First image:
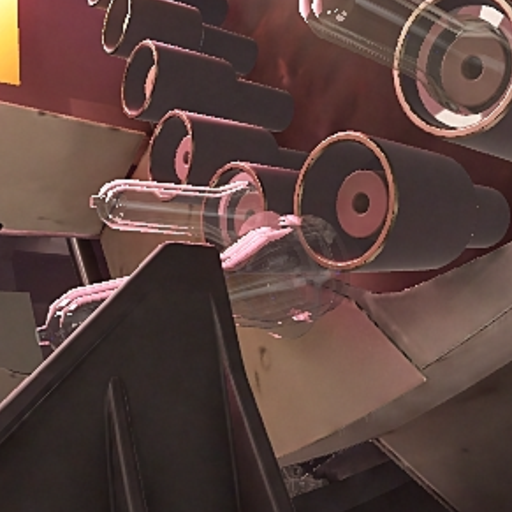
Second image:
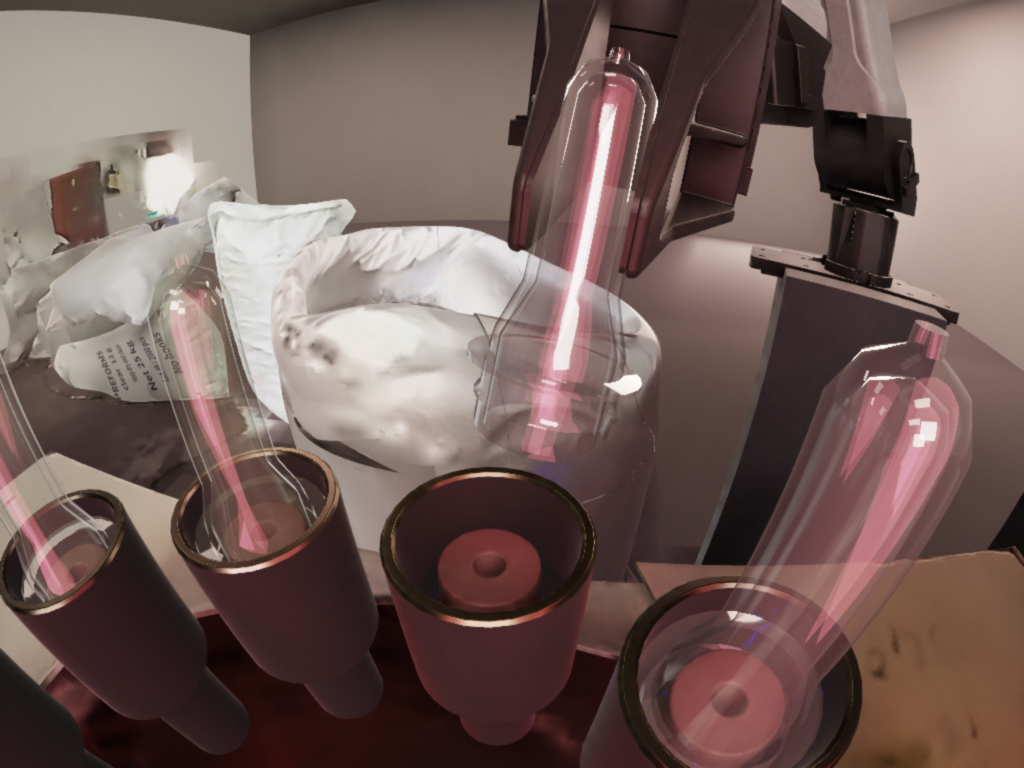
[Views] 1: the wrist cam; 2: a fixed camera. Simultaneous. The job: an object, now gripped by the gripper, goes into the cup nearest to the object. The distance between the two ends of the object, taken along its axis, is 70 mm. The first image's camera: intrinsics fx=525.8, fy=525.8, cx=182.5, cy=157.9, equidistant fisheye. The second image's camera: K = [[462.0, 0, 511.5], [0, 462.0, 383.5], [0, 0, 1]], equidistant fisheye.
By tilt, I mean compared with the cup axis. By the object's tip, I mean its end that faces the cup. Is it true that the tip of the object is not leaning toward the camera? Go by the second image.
No
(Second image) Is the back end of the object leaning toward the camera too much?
No
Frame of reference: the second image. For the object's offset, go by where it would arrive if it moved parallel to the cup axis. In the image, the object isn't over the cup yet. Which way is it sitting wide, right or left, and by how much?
Right, 9.3 mm
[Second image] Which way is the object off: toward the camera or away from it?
Away from the camera, 14.7 mm.
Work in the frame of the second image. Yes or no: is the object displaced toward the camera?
No
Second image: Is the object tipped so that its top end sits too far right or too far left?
right
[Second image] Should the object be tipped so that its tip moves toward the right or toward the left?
Its tip should move toward the right.
